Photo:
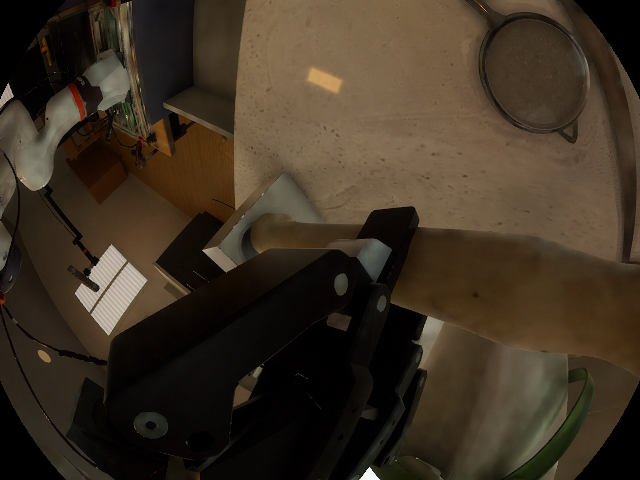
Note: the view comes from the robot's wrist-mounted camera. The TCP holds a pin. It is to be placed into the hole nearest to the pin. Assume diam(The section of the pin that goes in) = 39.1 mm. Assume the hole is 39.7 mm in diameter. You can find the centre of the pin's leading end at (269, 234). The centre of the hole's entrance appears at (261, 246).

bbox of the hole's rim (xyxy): [241, 224, 279, 268]
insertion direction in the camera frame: [-0.69, 0.10, 0.71]
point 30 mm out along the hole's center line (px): (279, 243)
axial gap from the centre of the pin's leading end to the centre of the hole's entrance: 5.8 mm
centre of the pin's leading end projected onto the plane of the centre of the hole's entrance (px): (266, 234)

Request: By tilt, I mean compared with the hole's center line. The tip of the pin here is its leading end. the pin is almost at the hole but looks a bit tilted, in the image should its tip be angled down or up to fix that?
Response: its tip should be angled down.

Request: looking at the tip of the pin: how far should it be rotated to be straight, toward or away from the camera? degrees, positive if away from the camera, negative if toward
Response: -9.8°

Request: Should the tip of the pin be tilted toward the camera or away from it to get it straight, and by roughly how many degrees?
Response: Toward the camera, 9.8°

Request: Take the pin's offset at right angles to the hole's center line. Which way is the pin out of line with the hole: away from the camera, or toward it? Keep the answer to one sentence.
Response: It is out of line away from the camera.
